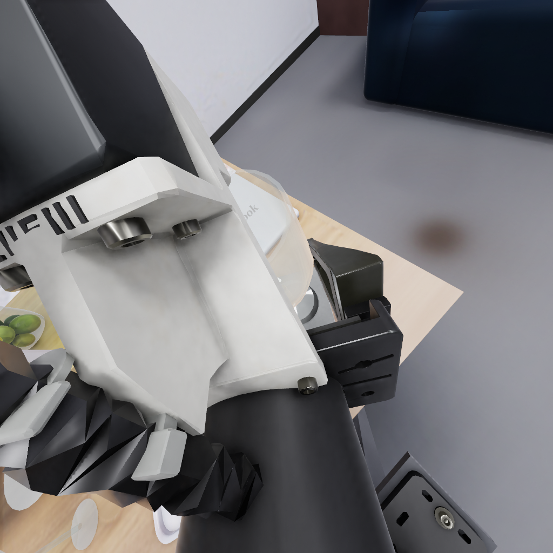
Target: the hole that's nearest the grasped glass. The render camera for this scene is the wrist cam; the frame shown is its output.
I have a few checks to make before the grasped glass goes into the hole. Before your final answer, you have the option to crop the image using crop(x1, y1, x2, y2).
crop(240, 230, 340, 330)
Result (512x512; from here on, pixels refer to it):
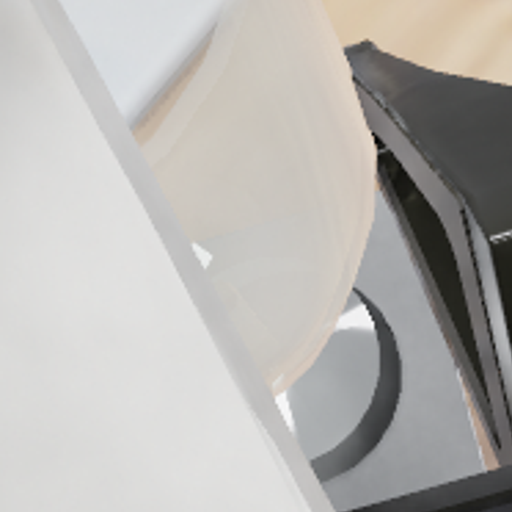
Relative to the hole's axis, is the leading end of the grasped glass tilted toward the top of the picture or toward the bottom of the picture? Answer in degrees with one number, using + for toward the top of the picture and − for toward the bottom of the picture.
+3
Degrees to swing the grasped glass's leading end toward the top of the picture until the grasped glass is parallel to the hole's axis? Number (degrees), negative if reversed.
-3
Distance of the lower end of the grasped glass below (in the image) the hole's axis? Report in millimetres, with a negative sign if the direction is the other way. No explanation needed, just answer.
-3.6
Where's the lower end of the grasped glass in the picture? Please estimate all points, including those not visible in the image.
x=272, y=358
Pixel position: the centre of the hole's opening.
x=291, y=374
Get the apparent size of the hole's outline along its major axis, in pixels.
219 px
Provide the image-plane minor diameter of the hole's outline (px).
211 px
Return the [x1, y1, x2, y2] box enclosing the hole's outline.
[187, 270, 401, 487]
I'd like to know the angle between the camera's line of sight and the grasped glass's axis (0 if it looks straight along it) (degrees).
14°
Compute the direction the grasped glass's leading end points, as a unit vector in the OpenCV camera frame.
[0.24, 0.30, 0.92]
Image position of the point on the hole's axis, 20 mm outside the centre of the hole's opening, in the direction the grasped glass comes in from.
x=274, y=358
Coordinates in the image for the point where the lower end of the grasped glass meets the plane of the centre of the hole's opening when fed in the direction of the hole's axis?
x=277, y=363
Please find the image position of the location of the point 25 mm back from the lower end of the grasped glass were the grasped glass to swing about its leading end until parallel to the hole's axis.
x=248, y=336
